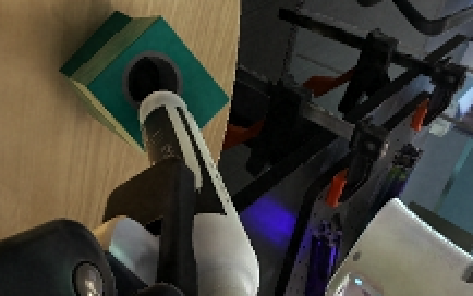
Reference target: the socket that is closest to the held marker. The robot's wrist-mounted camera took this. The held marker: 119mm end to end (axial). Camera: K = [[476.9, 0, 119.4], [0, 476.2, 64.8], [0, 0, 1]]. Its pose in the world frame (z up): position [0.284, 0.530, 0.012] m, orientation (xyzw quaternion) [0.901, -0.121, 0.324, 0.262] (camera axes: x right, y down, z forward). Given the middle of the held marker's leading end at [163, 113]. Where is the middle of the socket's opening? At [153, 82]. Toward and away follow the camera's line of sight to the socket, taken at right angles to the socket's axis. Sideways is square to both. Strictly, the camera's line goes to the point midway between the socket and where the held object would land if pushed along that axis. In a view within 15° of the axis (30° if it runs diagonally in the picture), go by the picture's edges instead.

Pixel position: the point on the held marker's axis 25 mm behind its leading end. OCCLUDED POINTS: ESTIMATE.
[172, 140]

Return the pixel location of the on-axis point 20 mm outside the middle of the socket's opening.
[173, 88]

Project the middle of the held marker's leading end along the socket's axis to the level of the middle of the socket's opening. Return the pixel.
[159, 111]

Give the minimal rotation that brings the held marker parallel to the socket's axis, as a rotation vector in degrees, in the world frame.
[-4, 14, -10]

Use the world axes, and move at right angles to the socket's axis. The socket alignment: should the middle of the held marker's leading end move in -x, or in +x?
+x

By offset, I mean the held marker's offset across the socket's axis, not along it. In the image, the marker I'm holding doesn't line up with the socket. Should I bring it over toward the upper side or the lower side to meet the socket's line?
upper

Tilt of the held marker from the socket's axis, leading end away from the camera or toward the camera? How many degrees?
9° away

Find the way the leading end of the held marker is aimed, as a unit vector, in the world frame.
[0.58, -0.33, -0.75]

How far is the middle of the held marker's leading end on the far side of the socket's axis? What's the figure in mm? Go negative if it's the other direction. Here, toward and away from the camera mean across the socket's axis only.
6.2

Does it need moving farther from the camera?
No.

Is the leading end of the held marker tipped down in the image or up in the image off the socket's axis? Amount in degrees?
15° up

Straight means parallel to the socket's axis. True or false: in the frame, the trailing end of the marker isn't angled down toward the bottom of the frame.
False
